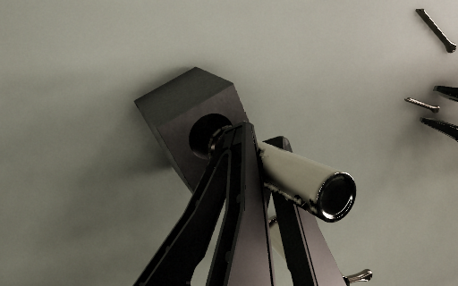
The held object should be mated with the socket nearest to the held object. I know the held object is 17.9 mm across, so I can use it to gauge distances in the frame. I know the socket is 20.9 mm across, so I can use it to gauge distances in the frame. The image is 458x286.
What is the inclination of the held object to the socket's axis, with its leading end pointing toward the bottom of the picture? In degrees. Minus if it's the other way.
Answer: 7.1
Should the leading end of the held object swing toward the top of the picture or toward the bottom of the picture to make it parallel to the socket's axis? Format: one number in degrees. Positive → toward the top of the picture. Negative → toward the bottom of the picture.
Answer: 7.1
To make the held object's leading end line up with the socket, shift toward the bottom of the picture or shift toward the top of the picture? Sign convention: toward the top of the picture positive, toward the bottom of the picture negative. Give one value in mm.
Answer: 2.0
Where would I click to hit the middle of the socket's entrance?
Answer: (212, 136)
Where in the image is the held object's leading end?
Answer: (226, 146)
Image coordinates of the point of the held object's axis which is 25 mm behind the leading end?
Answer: (258, 161)
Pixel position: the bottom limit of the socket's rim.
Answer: (212, 159)
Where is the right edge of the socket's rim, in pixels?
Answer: (234, 133)
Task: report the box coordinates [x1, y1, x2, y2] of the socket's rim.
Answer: [188, 113, 233, 159]
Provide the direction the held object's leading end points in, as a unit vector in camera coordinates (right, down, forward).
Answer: [-0.46, -0.20, 0.86]
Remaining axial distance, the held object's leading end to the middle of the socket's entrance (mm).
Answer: 8.1 mm
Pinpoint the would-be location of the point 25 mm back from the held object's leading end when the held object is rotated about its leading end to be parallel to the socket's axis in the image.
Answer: (255, 170)
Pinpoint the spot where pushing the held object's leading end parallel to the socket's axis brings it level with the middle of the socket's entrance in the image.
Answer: (218, 140)
